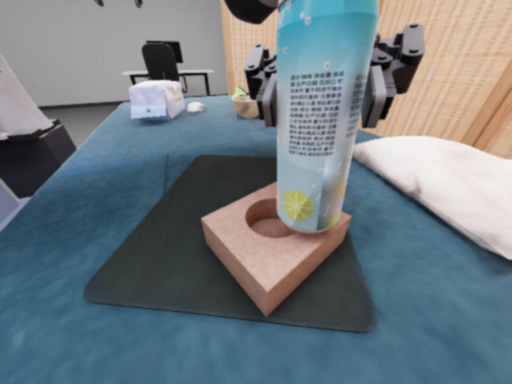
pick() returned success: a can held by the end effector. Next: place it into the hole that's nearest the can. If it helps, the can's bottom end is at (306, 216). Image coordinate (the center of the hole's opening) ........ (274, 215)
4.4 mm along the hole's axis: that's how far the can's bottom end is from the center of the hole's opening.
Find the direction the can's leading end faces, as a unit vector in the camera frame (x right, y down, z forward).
[0.06, 0.87, 0.49]
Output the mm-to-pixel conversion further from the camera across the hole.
0.7
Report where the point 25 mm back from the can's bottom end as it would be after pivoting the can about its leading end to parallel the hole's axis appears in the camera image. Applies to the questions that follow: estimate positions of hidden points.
(311, 194)
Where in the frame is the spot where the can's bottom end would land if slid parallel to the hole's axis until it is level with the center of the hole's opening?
(306, 219)
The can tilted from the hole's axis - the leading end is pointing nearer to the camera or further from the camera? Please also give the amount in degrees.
nearer, 4 degrees
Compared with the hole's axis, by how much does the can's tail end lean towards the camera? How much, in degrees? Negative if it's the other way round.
-4
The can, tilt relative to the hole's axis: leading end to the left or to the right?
right
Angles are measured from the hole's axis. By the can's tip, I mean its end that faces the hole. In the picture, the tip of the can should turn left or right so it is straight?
left
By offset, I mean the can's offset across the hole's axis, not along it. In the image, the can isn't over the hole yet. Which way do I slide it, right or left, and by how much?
Left, 30 mm
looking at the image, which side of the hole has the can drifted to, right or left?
right
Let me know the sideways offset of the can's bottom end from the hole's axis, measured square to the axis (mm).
30 mm
